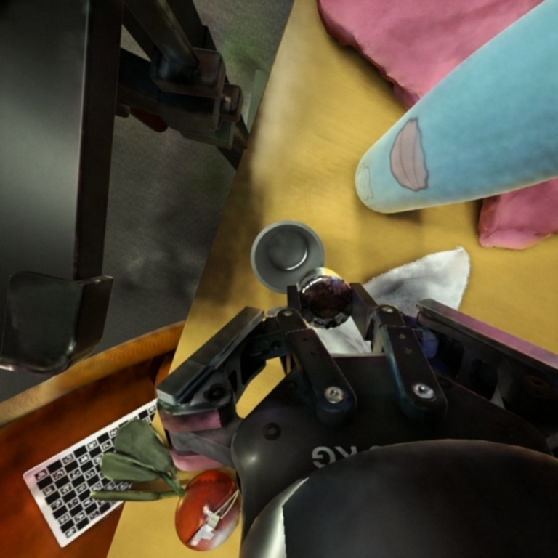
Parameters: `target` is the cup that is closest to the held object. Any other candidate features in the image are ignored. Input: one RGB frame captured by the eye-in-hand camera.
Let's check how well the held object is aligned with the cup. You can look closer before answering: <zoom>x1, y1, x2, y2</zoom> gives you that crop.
<zoom>210, 150, 440, 380</zoom>
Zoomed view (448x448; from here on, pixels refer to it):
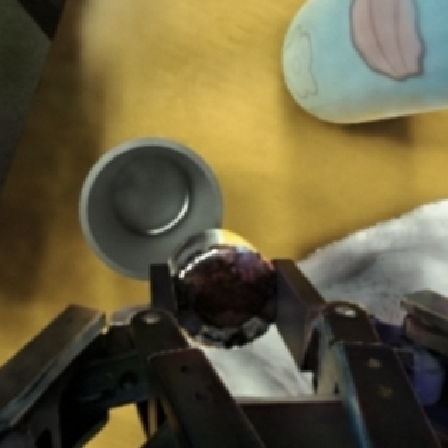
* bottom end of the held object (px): [213, 276]
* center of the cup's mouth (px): [151, 211]
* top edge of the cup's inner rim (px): [151, 145]
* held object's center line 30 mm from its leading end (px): [225, 299]
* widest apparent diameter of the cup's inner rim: 129 px
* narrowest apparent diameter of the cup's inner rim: 127 px
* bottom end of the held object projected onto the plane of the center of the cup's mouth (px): [211, 271]
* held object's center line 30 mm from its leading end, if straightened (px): [225, 298]

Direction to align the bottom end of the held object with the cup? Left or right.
left

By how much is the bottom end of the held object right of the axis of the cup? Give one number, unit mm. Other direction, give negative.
24.7

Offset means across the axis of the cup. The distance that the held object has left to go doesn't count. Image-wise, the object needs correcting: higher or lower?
Higher

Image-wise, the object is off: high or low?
Low
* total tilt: 0.5 degrees
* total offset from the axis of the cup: 34.9 mm
